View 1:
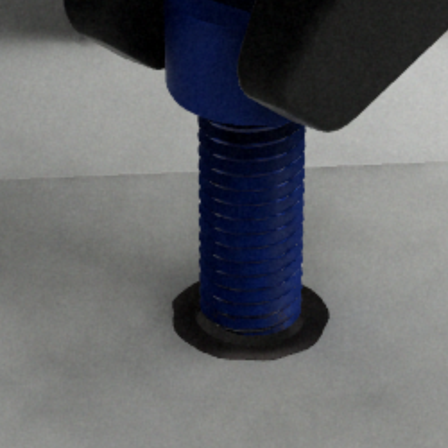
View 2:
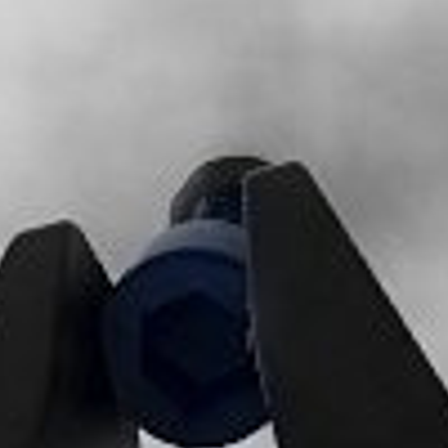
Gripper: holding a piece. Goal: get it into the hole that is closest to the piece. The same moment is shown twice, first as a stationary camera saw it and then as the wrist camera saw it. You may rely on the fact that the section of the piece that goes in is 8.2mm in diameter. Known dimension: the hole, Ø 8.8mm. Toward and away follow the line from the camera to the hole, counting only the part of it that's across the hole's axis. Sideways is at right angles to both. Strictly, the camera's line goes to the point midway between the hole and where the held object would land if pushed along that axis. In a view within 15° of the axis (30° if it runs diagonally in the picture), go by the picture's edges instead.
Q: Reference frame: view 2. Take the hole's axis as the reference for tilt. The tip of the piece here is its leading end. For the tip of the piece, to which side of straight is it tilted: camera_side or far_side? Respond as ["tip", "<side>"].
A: ["tip", "far_side"]

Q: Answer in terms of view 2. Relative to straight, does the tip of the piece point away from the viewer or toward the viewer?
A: away

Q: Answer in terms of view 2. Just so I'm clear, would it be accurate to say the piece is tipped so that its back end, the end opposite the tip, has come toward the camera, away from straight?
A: Yes
